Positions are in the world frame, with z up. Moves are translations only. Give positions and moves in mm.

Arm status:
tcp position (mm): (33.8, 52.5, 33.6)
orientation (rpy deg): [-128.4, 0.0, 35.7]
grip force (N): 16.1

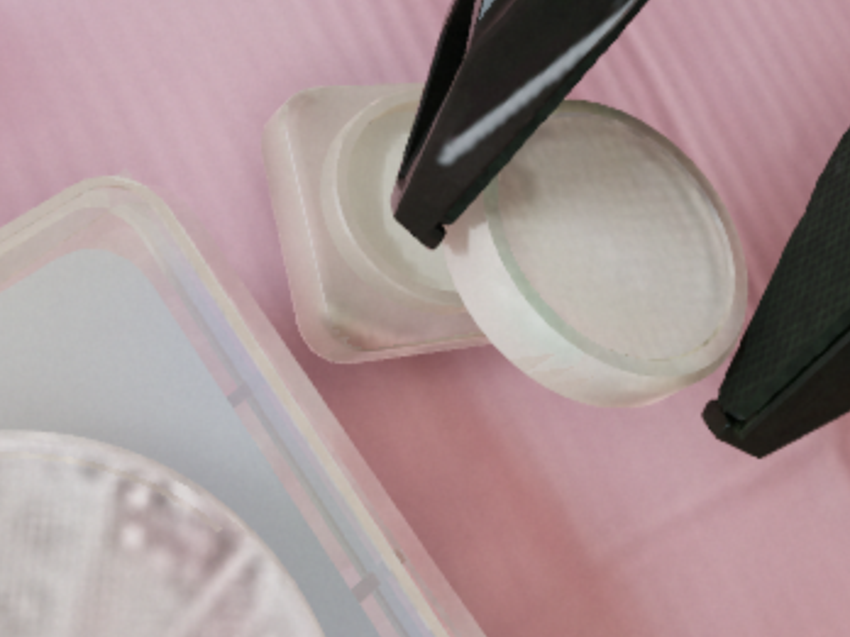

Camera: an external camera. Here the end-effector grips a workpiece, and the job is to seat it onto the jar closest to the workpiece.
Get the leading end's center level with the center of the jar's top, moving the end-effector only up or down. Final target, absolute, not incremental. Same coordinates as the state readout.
(33.8, 52.5, 15.7)
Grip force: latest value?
16.1 N
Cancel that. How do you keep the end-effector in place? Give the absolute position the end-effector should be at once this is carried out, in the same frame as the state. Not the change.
(33.8, 52.5, 33.6)
